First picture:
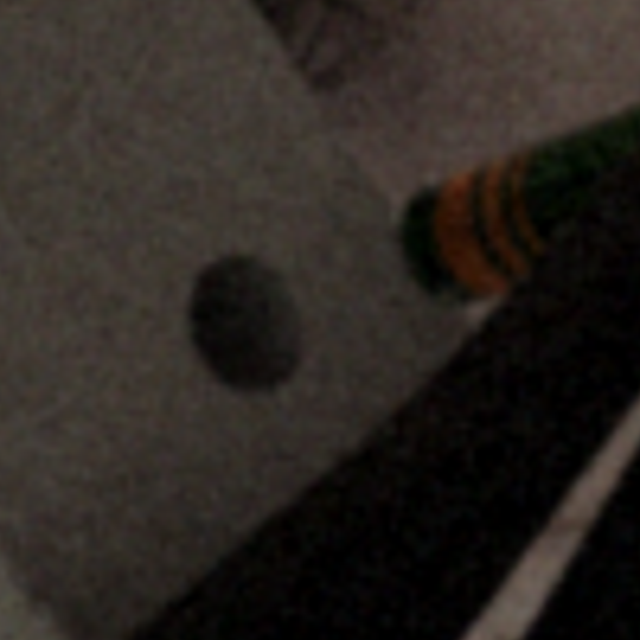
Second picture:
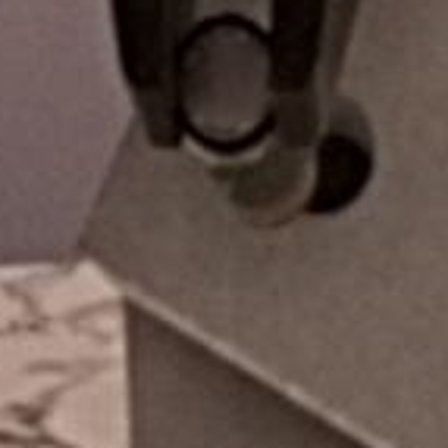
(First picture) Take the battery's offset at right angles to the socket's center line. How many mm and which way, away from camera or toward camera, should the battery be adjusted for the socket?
6.7 mm toward the camera.
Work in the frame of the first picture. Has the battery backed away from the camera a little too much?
Yes
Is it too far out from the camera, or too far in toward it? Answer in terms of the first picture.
Too far out from the camera, 6.7 mm.
